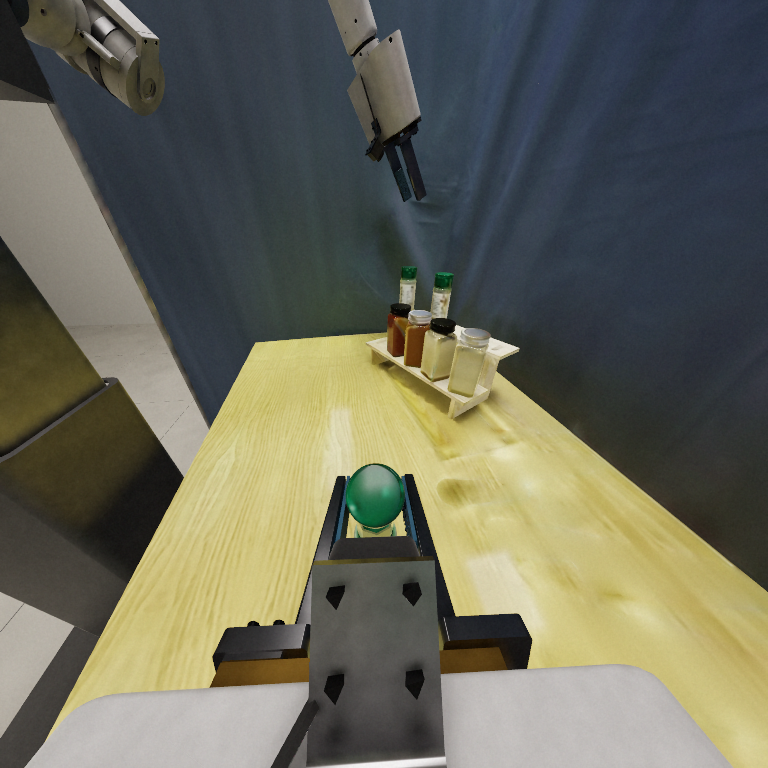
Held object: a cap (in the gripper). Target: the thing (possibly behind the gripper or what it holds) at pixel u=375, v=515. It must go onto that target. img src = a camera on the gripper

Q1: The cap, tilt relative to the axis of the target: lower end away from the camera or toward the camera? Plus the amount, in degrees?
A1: 25° away
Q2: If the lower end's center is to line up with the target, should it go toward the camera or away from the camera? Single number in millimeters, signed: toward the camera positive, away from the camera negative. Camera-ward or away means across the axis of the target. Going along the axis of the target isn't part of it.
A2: -8.4
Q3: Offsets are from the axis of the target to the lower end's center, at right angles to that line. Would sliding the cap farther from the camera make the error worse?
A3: No
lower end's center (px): (375, 498)
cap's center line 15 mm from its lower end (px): (375, 495)
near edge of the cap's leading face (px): (375, 528)
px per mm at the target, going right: 1.3
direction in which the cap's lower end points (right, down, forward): [-0.03, 0.54, 0.84]
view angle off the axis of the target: 29°
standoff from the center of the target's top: 34.9 mm
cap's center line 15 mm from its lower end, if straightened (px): (375, 484)
